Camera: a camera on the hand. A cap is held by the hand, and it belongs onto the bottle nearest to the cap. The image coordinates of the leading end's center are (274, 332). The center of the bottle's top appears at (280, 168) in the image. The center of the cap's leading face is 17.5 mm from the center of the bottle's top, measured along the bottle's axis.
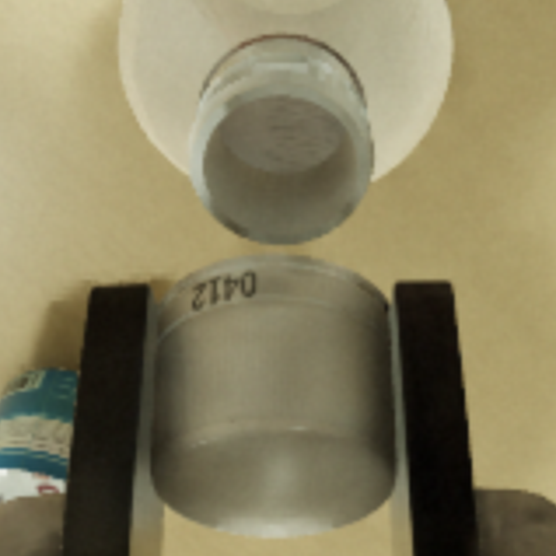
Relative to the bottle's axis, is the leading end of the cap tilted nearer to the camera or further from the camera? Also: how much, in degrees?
18.4° nearer

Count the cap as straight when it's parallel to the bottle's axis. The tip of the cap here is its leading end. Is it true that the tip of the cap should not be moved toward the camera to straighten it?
Yes

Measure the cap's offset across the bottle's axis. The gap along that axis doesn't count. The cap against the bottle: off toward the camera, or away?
away

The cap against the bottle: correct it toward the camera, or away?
toward the camera
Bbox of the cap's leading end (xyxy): [152, 251, 396, 397]
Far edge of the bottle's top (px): (277, 246)
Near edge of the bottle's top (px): (283, 83)
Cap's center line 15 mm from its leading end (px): (273, 430)
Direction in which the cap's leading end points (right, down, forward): [0.00, -0.82, 0.57]
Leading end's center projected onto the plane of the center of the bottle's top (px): (277, 263)
